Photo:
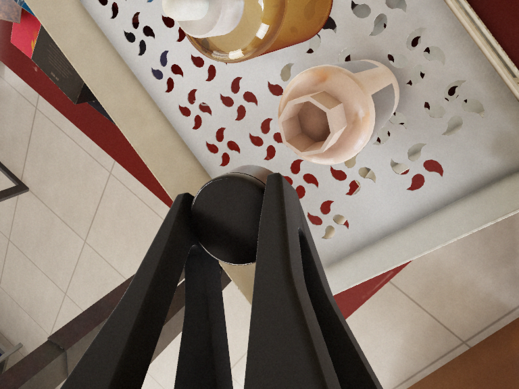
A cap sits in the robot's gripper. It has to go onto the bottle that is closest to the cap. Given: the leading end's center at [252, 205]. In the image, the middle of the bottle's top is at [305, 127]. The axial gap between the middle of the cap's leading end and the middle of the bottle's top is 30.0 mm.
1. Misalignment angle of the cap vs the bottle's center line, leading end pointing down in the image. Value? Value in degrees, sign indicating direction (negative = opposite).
+7.6
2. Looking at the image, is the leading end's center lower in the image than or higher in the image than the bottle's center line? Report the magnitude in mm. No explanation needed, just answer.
19.5 mm lower
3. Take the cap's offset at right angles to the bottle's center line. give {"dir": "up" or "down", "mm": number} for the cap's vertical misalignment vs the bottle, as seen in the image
{"dir": "down", "mm": 19.5}
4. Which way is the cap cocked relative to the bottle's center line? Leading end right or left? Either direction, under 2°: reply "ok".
left
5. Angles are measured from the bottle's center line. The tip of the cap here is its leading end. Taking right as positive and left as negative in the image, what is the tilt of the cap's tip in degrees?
-7.5°
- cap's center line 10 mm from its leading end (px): [241, 214]
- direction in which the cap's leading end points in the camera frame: [0.32, -0.24, 0.92]
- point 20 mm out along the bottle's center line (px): [282, 140]
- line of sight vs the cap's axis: 25.4°
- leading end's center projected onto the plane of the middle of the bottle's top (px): [288, 176]
